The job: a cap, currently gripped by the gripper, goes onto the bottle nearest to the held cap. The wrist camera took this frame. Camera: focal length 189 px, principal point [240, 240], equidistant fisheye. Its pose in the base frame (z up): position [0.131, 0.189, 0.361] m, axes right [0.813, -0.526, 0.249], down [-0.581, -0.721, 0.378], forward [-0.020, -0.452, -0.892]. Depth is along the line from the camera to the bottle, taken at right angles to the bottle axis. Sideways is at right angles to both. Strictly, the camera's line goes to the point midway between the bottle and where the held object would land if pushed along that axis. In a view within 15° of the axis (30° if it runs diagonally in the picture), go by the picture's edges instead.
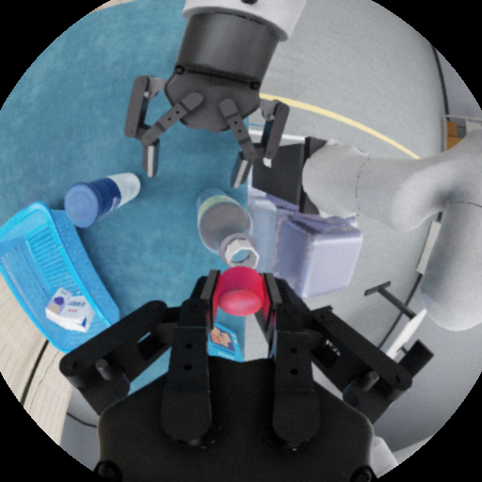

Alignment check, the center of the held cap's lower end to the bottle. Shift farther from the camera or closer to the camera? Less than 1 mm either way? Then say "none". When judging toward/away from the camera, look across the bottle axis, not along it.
Closer
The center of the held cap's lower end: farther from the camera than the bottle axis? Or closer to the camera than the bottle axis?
Farther
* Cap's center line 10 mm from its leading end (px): [240, 293]
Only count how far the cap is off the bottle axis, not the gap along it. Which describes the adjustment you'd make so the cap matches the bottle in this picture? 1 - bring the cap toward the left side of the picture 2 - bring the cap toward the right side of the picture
2
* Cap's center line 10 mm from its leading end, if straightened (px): [244, 291]
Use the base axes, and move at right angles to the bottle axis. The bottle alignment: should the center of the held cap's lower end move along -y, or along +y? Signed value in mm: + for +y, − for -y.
2
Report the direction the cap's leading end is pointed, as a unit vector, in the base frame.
[0.30, -0.01, -0.95]
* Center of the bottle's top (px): [244, 261]
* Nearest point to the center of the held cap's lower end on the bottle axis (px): [251, 273]
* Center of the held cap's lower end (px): [240, 282]
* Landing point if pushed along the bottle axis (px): [235, 269]
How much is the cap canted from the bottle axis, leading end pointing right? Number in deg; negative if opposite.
17
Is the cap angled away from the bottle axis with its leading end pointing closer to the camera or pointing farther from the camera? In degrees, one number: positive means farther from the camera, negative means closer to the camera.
-3
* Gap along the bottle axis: 18 mm
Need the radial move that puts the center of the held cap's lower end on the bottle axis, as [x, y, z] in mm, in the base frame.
[9.8, 1.7, 0.0]
